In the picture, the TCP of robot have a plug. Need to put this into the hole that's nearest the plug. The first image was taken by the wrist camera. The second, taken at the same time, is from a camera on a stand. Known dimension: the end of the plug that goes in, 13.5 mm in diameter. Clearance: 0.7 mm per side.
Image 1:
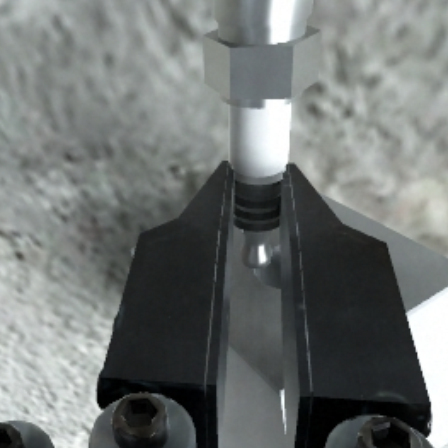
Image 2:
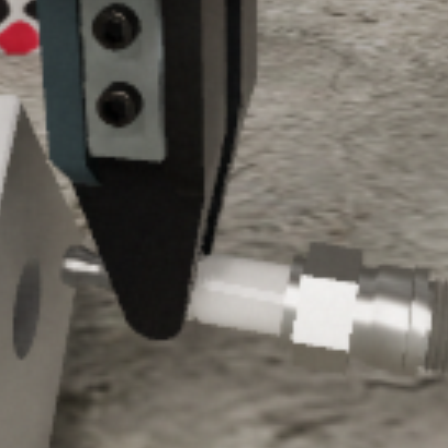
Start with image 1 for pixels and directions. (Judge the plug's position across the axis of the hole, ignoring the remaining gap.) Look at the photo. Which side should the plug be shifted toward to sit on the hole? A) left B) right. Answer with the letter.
B
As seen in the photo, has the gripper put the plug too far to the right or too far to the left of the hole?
It has put it too far to the left.
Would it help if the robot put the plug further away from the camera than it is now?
Yes
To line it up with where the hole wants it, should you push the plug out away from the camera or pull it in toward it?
Push out
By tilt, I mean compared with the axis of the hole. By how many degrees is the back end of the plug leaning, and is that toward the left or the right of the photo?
7°, toward the right.
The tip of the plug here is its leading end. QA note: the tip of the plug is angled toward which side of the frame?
Left
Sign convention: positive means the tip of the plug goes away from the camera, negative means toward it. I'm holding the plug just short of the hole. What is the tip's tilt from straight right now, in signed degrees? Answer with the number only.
-2
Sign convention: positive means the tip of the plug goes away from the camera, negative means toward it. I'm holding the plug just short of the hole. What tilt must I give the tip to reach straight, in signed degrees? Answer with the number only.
2
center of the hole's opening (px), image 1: (290, 265)
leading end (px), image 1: (255, 260)
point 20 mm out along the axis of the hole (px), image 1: (282, 180)
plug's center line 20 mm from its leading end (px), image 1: (258, 169)
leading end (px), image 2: (67, 265)
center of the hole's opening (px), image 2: (27, 307)
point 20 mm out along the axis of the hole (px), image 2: (164, 314)
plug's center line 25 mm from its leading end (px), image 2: (229, 291)
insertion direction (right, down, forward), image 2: [-1.00, -0.06, -0.01]
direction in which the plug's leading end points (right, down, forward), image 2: [-0.99, -0.14, 0.09]
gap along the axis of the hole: 0.0044 m
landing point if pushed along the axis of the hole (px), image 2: (38, 263)
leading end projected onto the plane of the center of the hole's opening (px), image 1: (258, 277)
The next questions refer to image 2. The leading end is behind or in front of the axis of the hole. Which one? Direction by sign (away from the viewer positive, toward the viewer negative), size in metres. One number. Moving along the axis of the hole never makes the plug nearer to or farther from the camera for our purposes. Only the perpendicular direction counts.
0.0034
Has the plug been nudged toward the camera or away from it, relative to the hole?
Away from it
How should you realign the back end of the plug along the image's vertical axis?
Tilt it up
